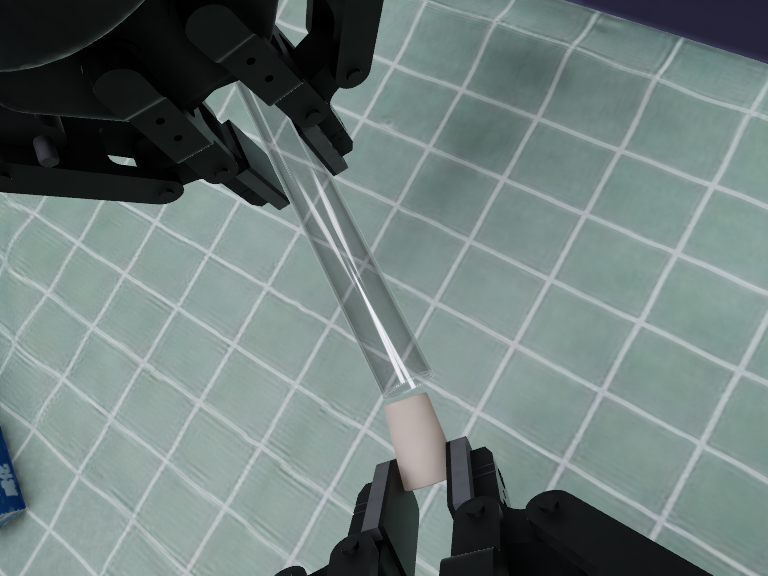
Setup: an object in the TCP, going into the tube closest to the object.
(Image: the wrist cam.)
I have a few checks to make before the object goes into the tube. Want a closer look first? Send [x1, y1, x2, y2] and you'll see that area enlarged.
[350, 350, 500, 500]
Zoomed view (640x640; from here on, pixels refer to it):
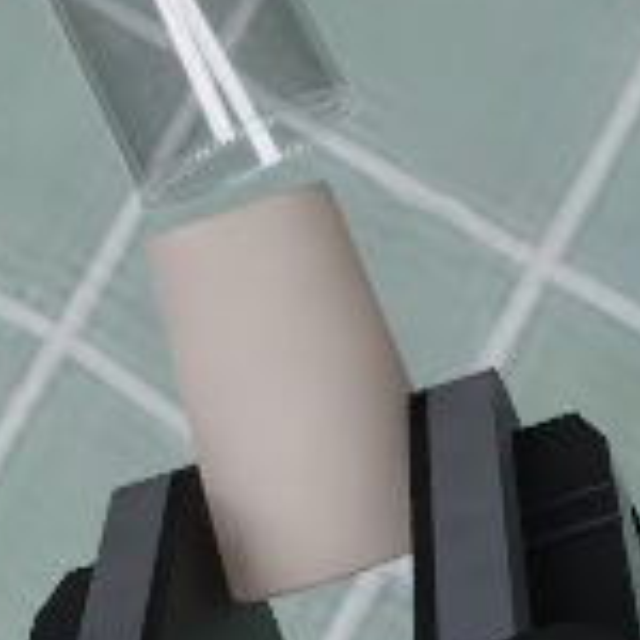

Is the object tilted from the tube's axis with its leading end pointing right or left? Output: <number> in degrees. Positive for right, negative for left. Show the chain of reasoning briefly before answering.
Leading end at (234, 209)
20 mm back along its center line: (317, 460)
If it were straight, that would be at (350, 447)
The difference has a component of 36.1 px left
At about 13.13 px/mm, that's 36.1 / 13.13 = 2.7 mm
Its back end leans asin(2.7 / 20) = 8° that way, so its leading end points right
=> 8

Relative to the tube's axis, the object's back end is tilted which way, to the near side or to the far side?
far side
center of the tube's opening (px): (253, 158)
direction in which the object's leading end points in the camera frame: [-0.31, -0.93, 0.21]
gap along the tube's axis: 3.2 mm
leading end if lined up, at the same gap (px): (271, 194)
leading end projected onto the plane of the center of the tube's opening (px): (216, 172)
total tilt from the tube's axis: 11°
